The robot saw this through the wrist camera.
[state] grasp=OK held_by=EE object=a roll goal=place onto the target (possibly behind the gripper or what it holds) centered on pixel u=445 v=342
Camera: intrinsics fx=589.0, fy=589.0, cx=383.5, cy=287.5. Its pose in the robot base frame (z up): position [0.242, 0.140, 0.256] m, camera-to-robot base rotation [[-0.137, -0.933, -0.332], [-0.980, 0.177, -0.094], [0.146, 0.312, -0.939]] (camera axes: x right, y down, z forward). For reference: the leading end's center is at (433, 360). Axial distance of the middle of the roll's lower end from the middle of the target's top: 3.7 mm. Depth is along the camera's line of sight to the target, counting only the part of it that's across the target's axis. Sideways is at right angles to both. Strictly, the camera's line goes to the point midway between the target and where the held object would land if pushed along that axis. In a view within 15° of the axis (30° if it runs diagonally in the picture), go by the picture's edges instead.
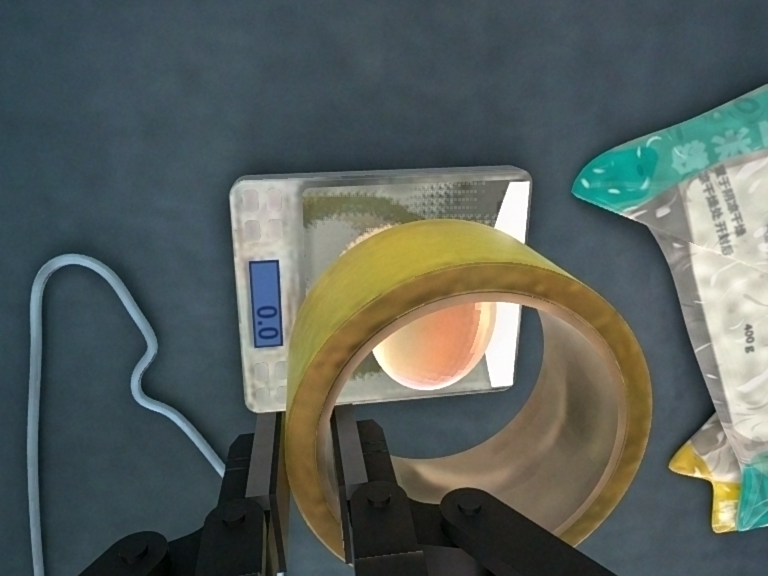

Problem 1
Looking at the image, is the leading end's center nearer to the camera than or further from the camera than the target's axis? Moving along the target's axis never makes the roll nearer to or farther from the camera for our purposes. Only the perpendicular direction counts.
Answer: Further
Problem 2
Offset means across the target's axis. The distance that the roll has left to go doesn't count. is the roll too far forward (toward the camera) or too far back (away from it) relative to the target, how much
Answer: too far back, 2 mm
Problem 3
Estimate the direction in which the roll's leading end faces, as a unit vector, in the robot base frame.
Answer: [0.00, -0.01, -1.00]
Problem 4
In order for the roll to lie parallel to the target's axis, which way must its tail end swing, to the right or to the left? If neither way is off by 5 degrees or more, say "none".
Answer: none
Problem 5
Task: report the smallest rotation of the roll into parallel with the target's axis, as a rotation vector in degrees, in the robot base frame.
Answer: [0, 0, 0]
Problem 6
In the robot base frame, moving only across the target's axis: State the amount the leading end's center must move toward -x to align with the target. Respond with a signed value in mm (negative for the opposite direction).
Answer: -4
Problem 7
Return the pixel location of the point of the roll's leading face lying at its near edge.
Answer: (363, 239)
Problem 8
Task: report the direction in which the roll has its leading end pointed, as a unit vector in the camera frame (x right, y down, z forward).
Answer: [-0.14, -0.31, 0.94]
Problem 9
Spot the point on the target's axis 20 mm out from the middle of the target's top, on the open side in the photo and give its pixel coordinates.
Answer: (460, 367)
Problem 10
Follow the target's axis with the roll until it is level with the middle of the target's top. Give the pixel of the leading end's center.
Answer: (431, 356)
